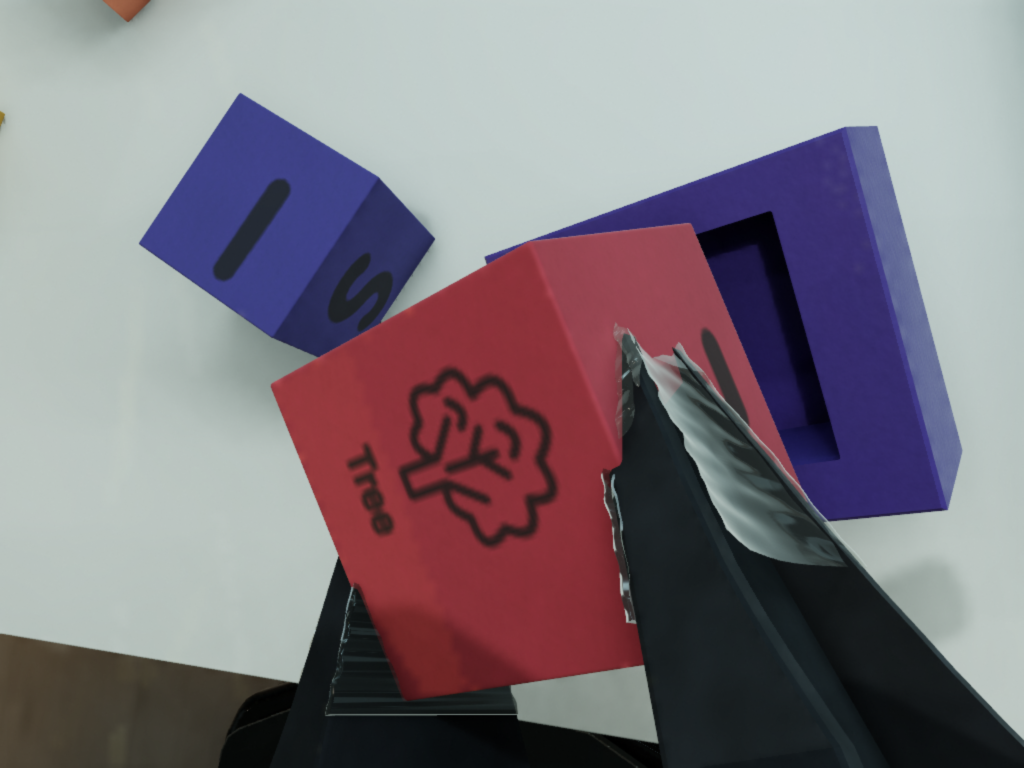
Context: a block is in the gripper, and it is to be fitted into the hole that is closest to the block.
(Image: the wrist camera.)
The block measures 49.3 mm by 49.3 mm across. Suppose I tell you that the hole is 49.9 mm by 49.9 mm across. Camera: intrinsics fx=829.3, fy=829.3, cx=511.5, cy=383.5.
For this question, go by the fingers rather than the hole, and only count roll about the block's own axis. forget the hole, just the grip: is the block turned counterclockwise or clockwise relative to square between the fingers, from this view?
clockwise
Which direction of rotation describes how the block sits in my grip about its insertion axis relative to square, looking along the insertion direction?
Clockwise
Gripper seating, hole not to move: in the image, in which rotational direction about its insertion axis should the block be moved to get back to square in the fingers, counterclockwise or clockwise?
Counterclockwise
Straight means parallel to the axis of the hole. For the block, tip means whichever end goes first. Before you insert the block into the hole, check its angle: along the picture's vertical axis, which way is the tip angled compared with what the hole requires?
Down
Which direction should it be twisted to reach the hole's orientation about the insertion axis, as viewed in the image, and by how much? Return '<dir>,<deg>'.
clockwise,7.9
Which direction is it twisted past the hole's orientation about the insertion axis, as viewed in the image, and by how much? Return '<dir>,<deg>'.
counterclockwise,7.9
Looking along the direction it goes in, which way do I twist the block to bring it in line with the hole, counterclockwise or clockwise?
Twist it 7.9° clockwise.
